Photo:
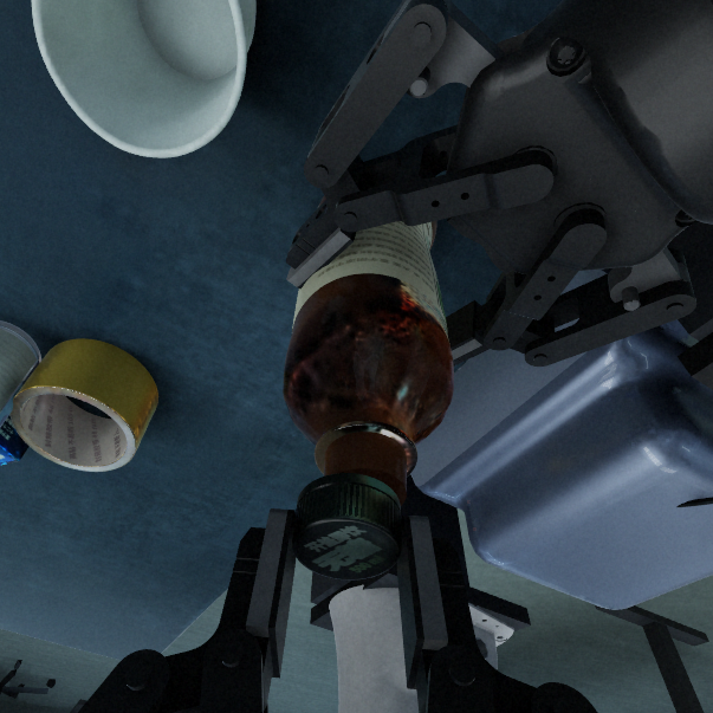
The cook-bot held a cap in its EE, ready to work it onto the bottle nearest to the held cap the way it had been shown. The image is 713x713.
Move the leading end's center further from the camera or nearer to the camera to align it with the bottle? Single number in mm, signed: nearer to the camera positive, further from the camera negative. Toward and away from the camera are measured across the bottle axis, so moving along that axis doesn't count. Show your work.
Leading end at (348, 506), bottle at (364, 494)
Gap along the axis ≈ 3.2 mm
Pushed straight on, it lands at (348, 497)
Its miss has a component of 3.7 px further from the camera
Scale that way ≈ 1.95 px/mm
Offset = 3.7 / 1.95 = 1.9 mm
Answer: 1.9

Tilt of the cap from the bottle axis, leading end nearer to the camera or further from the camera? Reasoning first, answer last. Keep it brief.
Leading end at (348, 506)
10 mm back along its center line: (347, 535)
If it were straight, that would be at (347, 536)
The difference has a component of 1.3 px nearer to the camera
At about 1.88 px/mm, that's 1.3 / 1.88 = 0.7 mm
Its rear end leans asin(0.7 / 10) = 4° that way, so its leading end points further from the camera
Answer: further

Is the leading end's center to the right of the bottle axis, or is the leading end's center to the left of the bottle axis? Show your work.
Leading end at (348, 506), bottle at (364, 494)
Gap along the axis ≈ 3.2 mm
Pushed straight on, it lands at (348, 497)
Its miss has a component of 15.9 px to the left
Scale that way ≈ 3.33 px/mm
Offset = 15.9 / 3.33 = 4.8 mm
Answer: left
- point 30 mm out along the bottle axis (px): (364, 590)
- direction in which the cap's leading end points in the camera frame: [0.09, -0.64, 0.76]
